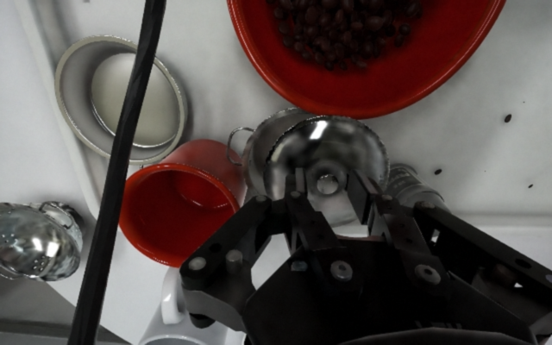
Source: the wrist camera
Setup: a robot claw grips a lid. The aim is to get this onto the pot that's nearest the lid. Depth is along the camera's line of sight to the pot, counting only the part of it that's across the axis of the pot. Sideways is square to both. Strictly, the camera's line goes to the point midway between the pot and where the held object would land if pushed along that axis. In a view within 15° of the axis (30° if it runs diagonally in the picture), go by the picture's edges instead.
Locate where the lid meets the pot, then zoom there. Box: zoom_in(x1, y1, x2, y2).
zoom_in(140, 20, 430, 310)
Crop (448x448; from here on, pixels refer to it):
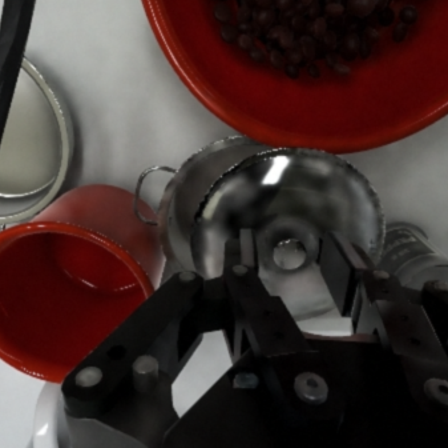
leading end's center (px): x=285, y=244
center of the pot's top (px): x=248, y=228
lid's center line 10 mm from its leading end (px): x=289, y=253
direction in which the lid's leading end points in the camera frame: [0.03, -0.41, 0.91]
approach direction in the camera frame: [0.01, -0.41, 0.91]
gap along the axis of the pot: 22 mm
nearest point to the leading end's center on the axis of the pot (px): x=252, y=245
